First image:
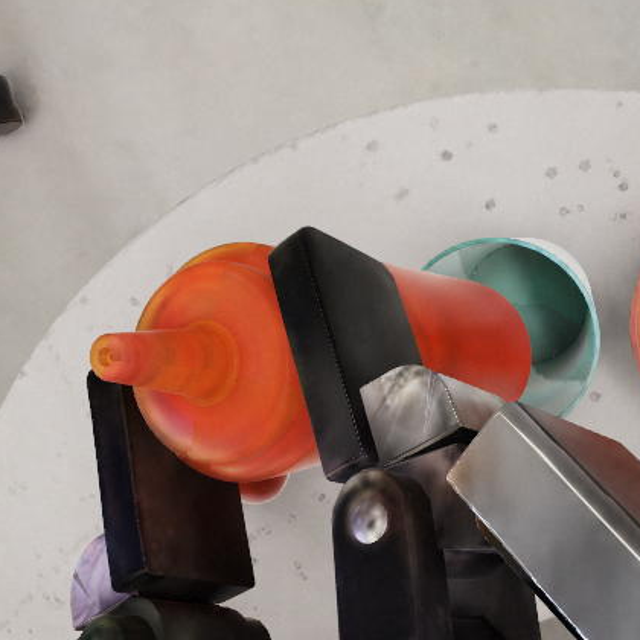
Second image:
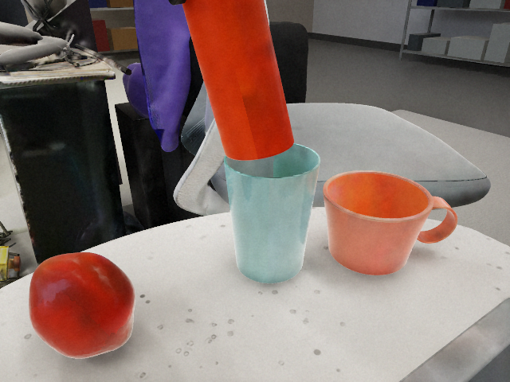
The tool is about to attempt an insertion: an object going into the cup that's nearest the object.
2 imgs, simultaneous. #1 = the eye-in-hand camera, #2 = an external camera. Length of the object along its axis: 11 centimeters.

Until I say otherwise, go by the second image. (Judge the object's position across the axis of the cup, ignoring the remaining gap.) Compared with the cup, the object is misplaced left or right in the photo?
Left

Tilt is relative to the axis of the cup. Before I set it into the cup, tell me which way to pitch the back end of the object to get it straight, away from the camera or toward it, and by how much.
Toward the camera by 4.4°

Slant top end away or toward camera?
toward

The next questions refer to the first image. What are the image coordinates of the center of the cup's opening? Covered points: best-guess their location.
(493, 341)

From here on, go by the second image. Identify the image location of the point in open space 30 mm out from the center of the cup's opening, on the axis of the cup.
(273, 97)

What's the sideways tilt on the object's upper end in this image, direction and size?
Left, 10.0°

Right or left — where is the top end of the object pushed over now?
It is pushed over to the left.

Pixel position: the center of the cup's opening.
(272, 157)

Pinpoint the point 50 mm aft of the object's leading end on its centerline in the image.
(239, 39)

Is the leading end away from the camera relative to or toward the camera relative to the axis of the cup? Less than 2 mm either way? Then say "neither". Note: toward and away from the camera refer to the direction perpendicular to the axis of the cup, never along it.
Toward

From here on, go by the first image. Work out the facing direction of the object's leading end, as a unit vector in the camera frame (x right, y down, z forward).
[0.36, -0.02, 0.93]

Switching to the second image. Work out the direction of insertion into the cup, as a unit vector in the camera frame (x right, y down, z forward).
[0.01, 0.88, 0.47]

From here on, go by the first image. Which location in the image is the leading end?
(460, 355)

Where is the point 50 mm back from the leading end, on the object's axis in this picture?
(364, 374)

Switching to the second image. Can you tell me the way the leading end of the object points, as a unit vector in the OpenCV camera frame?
[0.18, 0.90, 0.39]

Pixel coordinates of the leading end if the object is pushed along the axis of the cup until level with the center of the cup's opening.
(259, 160)

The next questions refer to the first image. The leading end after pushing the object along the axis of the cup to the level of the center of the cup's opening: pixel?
(465, 350)

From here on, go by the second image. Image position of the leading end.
(259, 148)

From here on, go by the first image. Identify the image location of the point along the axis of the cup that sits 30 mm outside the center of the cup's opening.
(470, 366)
